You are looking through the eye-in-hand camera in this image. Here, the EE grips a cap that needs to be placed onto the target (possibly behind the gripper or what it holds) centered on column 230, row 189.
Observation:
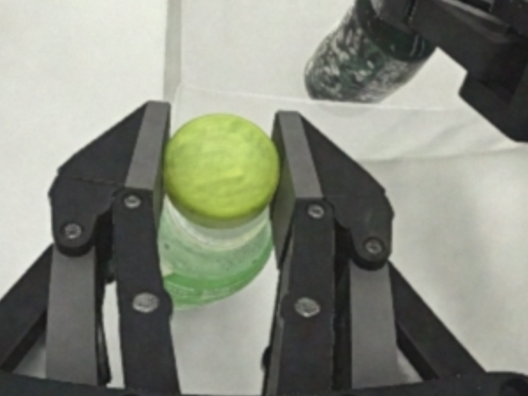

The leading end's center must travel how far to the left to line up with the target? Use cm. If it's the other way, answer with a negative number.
-0.4
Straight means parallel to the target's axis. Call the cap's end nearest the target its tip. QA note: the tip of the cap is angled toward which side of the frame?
Right
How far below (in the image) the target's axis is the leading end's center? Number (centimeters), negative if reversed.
-0.2
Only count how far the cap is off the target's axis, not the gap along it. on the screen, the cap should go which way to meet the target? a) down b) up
a
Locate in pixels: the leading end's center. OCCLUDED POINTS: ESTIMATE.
[219, 176]
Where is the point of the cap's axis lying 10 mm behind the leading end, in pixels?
[221, 163]
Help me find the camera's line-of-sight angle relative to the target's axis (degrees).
22.5
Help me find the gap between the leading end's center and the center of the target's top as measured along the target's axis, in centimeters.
0.3
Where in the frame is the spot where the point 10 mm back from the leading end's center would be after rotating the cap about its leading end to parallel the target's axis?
[228, 164]
